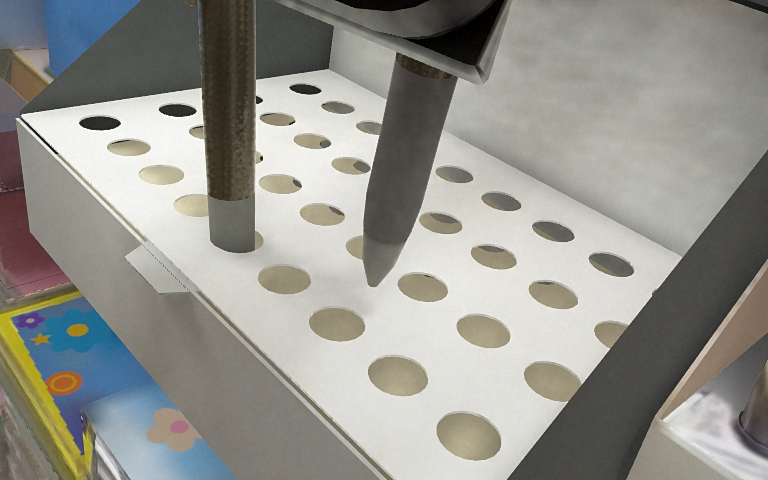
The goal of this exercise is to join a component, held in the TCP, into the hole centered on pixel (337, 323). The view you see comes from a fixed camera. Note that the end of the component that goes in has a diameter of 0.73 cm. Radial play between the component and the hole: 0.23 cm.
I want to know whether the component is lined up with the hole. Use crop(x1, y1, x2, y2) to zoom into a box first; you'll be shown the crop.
crop(200, 140, 490, 430)
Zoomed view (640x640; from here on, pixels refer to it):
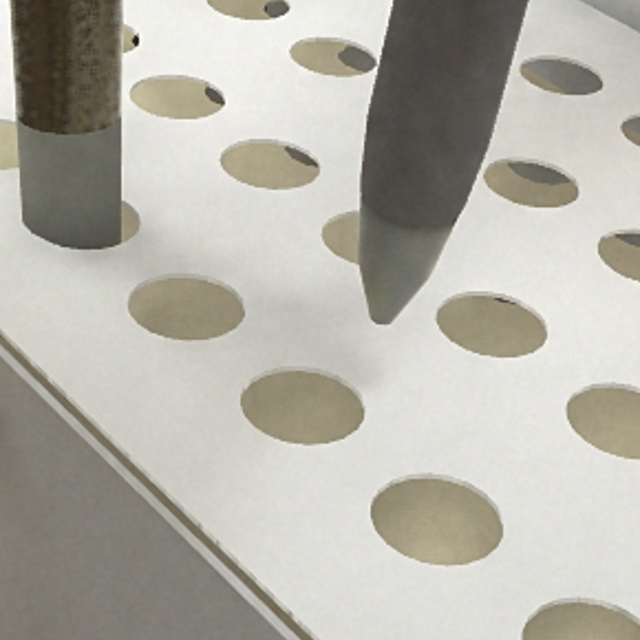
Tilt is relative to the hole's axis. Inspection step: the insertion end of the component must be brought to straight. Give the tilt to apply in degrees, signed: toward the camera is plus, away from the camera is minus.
7°
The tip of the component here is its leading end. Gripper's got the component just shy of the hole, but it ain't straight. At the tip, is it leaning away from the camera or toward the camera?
Away
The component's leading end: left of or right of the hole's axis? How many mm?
6.1 mm right
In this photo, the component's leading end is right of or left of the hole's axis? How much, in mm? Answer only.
6.1 mm right
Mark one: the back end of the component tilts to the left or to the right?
right
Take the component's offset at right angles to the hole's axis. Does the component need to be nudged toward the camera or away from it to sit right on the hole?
Toward it
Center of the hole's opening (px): (303, 404)
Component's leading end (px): (381, 316)
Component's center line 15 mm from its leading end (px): (412, 192)
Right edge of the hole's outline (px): (365, 413)
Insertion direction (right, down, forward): [-0.14, 0.85, 0.51]
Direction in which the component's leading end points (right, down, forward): [-0.19, 0.77, 0.61]
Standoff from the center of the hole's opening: 8.8 mm
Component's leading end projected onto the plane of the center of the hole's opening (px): (369, 390)
